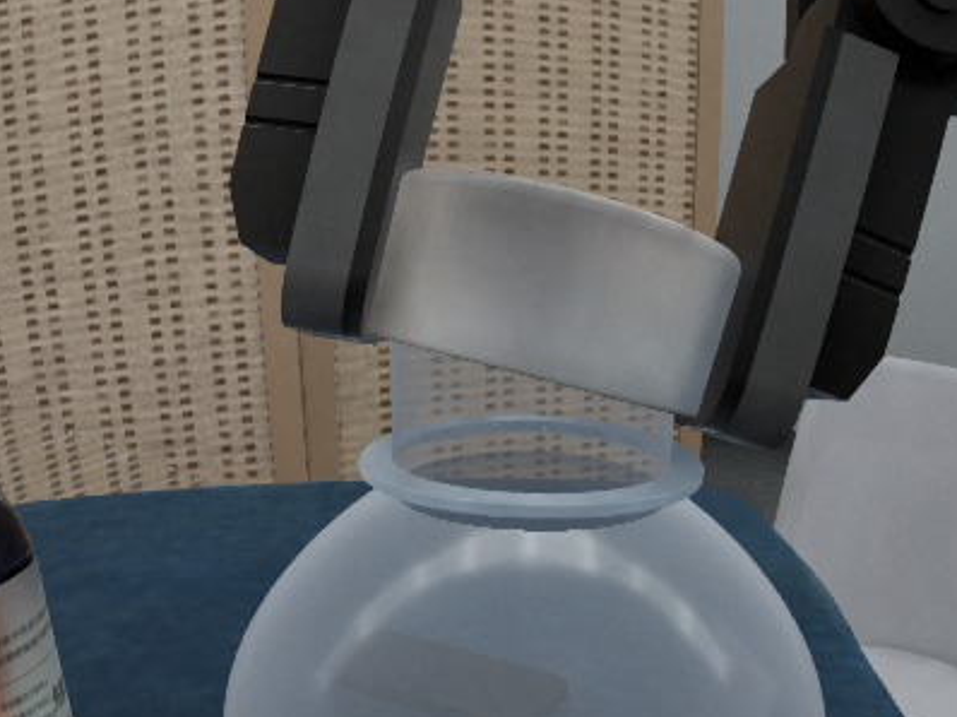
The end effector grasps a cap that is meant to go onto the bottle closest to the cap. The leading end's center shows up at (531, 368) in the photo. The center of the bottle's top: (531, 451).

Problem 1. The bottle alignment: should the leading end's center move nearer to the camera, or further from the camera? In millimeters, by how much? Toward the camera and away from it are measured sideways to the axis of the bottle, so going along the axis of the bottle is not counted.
Nearer, 0.1 mm

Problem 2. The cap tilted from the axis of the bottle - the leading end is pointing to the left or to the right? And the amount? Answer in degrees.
Left, 14°

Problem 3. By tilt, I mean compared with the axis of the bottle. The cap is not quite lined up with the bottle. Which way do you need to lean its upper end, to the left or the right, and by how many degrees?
To the left, 14°

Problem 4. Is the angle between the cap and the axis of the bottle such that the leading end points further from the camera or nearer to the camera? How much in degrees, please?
Nearer, 8°

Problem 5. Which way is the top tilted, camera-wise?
Away from the camera.

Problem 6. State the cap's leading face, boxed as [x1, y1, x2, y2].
[363, 330, 695, 418]

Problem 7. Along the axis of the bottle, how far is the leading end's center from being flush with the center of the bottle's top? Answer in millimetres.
7.8 mm

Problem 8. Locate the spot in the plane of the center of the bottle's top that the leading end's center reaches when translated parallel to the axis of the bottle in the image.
(529, 451)
